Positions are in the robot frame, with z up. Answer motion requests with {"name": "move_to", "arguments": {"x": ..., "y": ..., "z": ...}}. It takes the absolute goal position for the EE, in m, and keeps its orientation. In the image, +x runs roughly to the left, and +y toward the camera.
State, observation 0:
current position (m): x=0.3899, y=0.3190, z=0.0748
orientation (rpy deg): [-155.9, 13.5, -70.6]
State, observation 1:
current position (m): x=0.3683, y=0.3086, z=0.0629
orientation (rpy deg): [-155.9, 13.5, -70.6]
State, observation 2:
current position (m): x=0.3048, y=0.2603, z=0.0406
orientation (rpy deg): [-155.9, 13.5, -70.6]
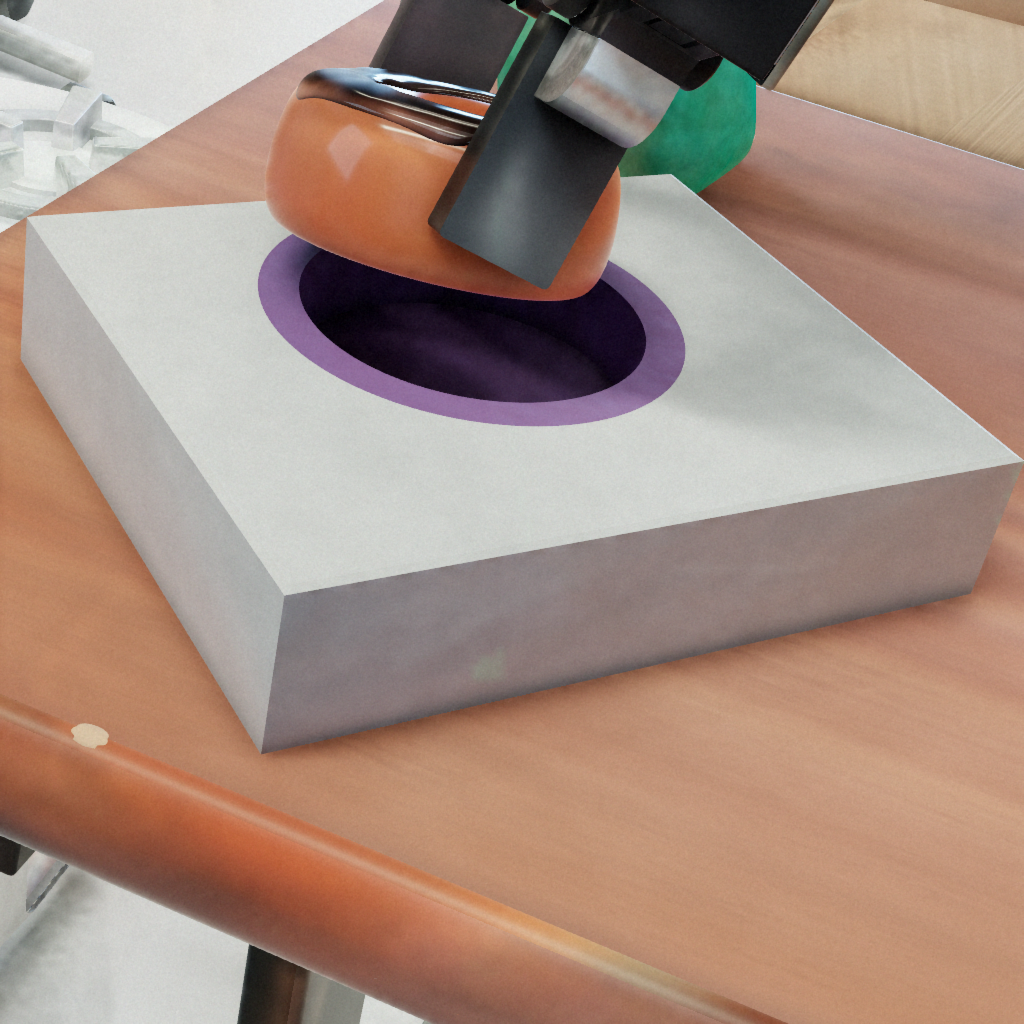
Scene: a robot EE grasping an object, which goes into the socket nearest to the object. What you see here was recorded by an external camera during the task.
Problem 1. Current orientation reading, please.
[-155.9, 13.5, -70.6]

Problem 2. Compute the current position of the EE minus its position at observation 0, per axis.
x=-0.0851, y=-0.0587, z=-0.0342

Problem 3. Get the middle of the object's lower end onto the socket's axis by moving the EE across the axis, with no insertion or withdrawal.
{"name": "move_to", "arguments": {"x": 0.2953, "y": 0.2619, "z": 0.0406}}
